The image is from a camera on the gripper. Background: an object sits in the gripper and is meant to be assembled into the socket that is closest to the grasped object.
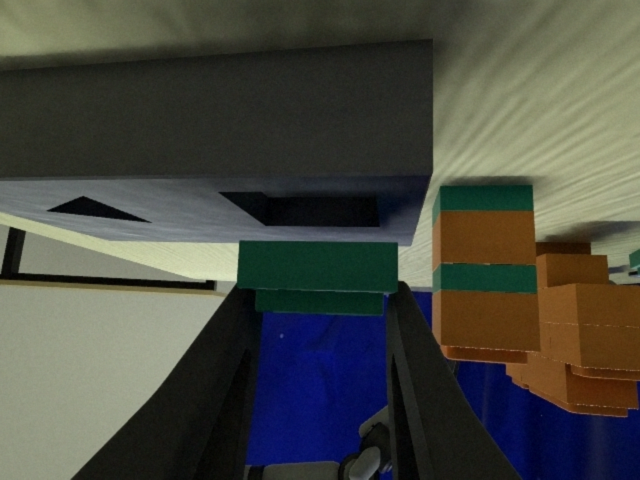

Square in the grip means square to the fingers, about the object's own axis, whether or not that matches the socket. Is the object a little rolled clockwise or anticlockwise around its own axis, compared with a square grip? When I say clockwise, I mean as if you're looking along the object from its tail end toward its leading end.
anticlockwise
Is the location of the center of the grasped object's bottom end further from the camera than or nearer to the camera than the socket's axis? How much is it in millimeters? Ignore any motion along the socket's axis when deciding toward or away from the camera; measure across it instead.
0.5 mm further
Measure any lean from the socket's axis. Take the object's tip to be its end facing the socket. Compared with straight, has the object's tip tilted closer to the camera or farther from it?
Closer to the camera.
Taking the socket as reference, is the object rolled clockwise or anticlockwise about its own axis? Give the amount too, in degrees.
3 degrees clockwise
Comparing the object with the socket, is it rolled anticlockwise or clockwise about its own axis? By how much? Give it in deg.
3 degrees clockwise
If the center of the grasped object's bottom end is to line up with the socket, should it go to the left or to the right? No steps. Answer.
left
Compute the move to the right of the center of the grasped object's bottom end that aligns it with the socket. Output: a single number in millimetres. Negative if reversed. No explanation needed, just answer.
-4.3
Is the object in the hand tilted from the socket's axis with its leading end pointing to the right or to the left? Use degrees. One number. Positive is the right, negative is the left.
-1
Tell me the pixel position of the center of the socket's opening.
[309, 211]
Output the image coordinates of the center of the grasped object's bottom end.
[325, 251]
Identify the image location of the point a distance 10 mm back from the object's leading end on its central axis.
[324, 293]
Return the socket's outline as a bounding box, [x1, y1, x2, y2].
[217, 190, 379, 227]
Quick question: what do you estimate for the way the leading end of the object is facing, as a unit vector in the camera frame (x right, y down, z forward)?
[0.03, -0.99, 0.15]
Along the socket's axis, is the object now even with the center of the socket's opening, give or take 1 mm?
no
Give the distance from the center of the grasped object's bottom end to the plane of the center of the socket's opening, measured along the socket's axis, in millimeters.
9.2
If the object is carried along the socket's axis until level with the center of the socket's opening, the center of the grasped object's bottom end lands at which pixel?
[327, 213]
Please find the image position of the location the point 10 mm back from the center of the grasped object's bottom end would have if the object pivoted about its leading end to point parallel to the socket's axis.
[323, 293]
